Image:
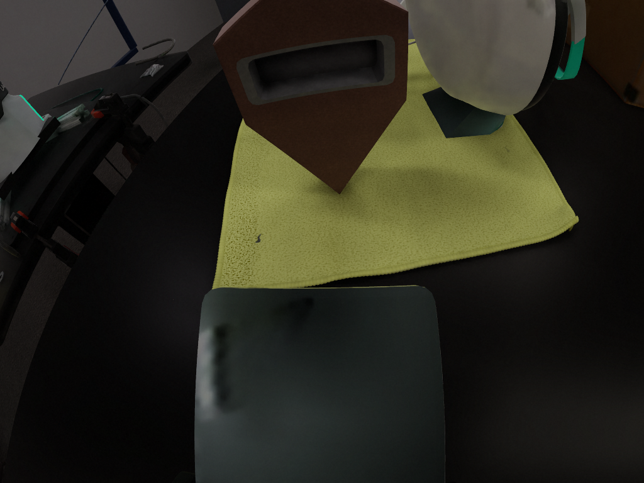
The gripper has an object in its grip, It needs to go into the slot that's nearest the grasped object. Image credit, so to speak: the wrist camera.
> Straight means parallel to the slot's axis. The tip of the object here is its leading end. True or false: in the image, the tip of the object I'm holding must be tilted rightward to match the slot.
False
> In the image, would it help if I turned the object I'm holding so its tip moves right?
No
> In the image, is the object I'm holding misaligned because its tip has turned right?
Yes
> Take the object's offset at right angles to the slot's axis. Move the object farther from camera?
No
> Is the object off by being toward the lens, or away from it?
Away from the lens, 10.3 mm.
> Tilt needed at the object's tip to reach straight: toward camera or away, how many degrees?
Away, 4°
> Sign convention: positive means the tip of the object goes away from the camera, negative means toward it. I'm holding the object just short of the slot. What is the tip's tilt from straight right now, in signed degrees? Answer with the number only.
-4
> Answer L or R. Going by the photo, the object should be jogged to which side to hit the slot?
R
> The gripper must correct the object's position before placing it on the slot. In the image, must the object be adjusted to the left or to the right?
To the right
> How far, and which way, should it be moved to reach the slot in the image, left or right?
8.7 mm right
